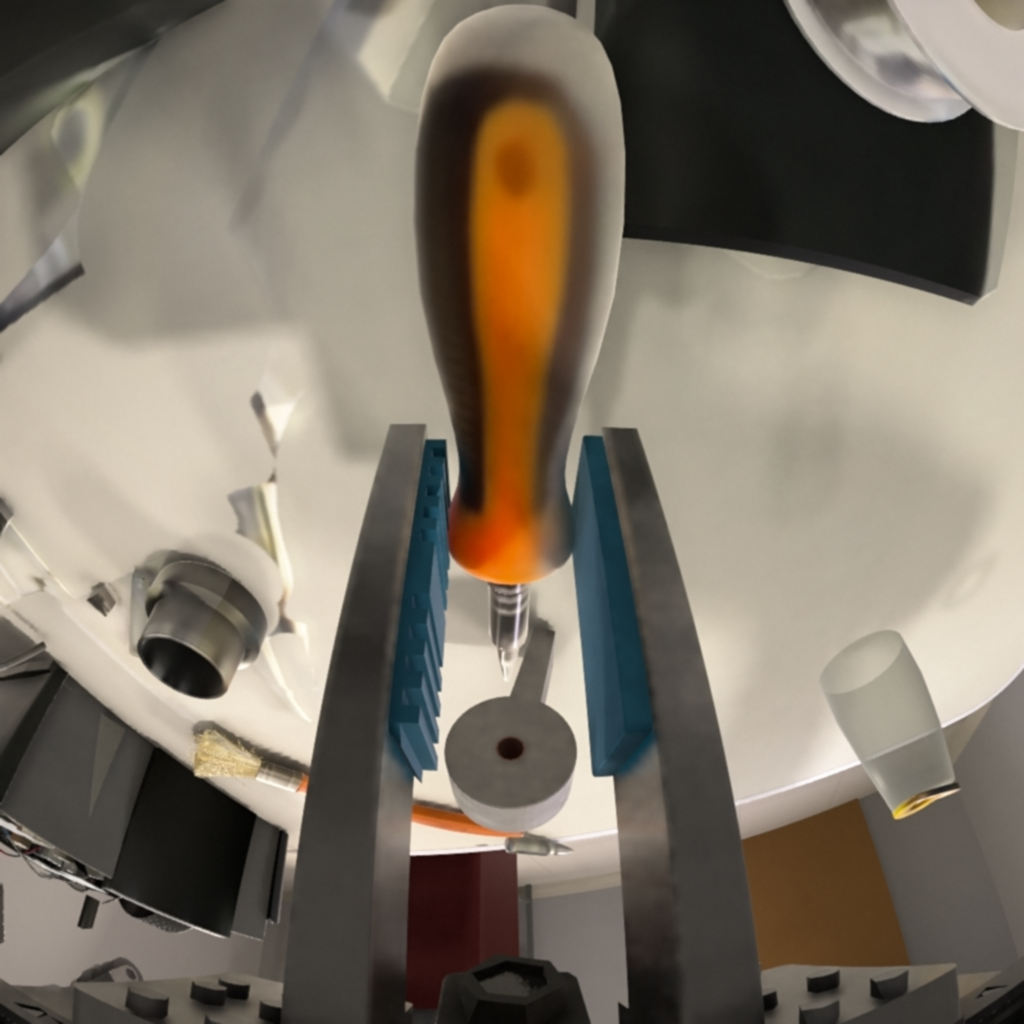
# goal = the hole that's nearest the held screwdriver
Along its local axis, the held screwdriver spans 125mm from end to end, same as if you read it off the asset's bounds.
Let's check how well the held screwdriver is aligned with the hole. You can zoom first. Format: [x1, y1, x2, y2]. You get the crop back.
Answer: [380, 590, 610, 820]
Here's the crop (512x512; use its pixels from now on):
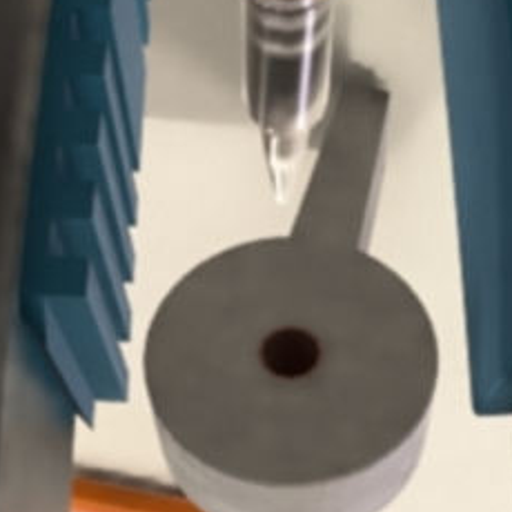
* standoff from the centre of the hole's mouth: 3.50 cm
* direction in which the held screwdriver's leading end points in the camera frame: [-0.02, 0.77, 0.64]
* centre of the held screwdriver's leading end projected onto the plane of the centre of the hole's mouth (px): (287, 353)
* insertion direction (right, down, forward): [0.01, 0.81, 0.59]
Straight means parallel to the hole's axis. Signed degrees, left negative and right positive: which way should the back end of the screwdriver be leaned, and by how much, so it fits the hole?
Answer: -2°
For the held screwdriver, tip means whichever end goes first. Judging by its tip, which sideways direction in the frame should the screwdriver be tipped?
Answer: Right
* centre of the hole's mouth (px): (290, 352)
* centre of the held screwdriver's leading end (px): (283, 197)
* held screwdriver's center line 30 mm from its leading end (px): (287, 12)
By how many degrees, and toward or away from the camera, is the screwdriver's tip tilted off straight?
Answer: 4 degrees, away from the camera.
